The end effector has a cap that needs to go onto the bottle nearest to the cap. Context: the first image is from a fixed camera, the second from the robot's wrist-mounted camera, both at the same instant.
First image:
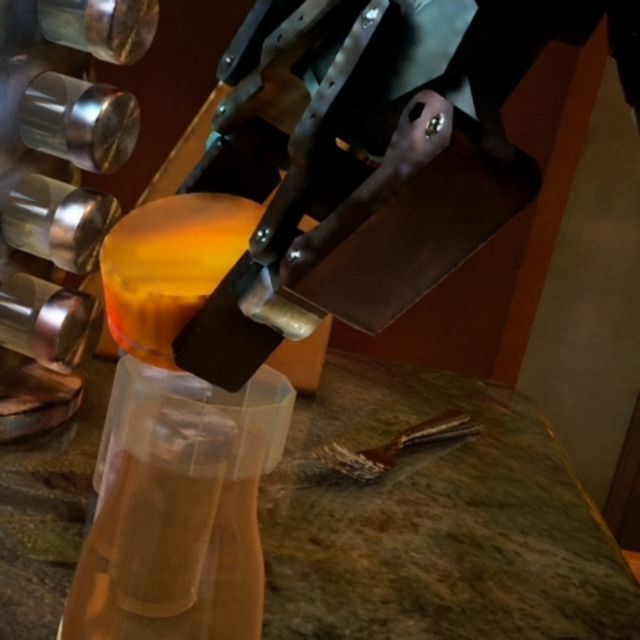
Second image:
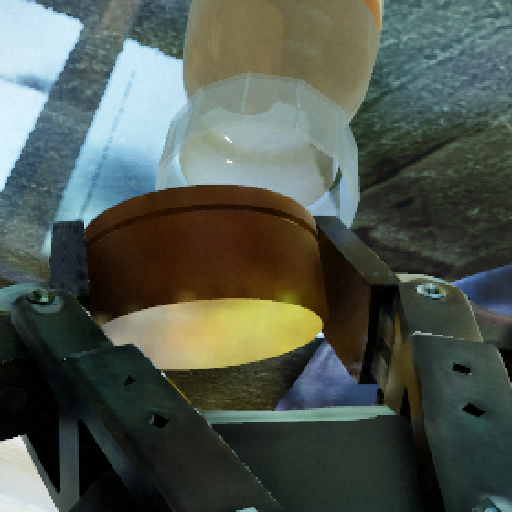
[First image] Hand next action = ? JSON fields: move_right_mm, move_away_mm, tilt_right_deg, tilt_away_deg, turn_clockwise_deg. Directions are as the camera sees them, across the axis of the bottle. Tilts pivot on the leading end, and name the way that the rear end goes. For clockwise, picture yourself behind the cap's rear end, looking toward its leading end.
{"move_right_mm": 5.3, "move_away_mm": -10.8, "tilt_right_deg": 14, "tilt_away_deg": 20, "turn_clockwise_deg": 0}
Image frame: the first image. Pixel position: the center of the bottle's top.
(210, 374)
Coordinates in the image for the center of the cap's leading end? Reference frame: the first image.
(203, 313)
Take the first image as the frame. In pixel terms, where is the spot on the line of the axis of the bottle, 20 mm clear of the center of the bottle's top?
(224, 306)
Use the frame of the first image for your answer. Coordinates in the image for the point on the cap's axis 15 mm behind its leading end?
(198, 269)
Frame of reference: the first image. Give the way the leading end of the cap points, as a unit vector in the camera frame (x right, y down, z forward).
[0.03, 0.81, 0.59]
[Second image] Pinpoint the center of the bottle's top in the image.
(251, 203)
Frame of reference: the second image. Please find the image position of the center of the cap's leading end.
(194, 239)
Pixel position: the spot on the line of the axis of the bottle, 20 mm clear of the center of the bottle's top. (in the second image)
(244, 262)
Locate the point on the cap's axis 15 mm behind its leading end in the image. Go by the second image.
(200, 300)
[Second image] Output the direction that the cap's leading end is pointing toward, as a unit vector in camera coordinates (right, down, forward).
[-0.03, -0.87, 0.49]
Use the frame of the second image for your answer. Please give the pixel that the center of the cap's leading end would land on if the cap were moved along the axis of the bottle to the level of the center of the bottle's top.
(201, 202)
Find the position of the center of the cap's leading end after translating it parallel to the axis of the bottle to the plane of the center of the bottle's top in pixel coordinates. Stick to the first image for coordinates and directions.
(194, 358)
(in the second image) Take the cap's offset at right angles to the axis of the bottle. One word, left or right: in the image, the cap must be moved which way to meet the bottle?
right
